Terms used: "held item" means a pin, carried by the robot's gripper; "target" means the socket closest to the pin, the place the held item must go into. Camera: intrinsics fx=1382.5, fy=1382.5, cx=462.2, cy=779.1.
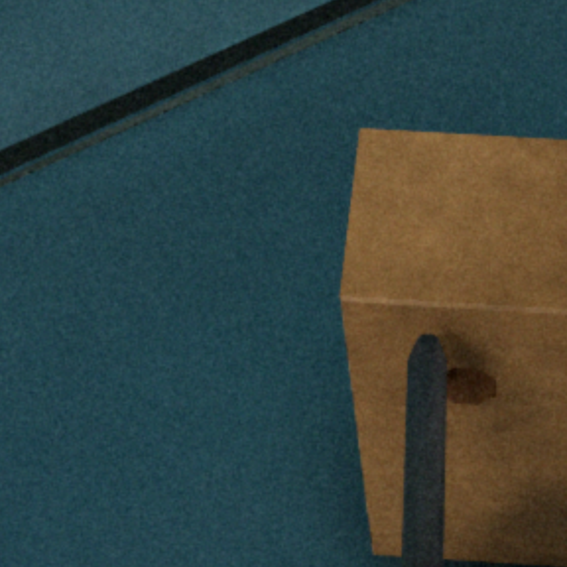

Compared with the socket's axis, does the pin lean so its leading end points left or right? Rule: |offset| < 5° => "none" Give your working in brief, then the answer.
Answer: Leading end at (428, 338)
30 mm back along its center line: (423, 546)
If it were straight, that would be at (408, 546)
The difference has a component of 14.4 px right
At about 8.27 px/mm, that's 14.4 / 8.27 = 1.7 mm
Its rear end leans asin(1.7 / 30) = 3° that way, so its leading end points left
Answer: none
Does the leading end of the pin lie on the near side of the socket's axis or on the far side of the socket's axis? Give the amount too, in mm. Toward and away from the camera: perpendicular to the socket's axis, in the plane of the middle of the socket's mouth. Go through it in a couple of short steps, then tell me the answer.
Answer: Leading end at (428, 338), socket at (466, 386)
Gap along the axis ≈ 4.1 mm
Pushed straight in, it lands at (430, 311)
Its miss has a component of 71.2 px to the near side
Scale that way ≈ 4.6 px/mm
Offset = 71.2 / 4.6 = 15.5 mm
Answer: Near side, 15.5 mm
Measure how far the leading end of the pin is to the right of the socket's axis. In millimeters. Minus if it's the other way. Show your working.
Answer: Leading end at (428, 338), socket at (466, 386)
Gap along the axis ≈ 4.1 mm
Pushed straight in, it lands at (430, 311)
Its miss has a component of 42.3 px left
Scale that way ≈ 7.44 px/mm
Offset = 42.3 / 7.44 = 5.7 mm
Answer: -5.7
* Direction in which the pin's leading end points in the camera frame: [0.01, -0.94, 0.33]
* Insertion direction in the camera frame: [0.07, -0.94, 0.33]
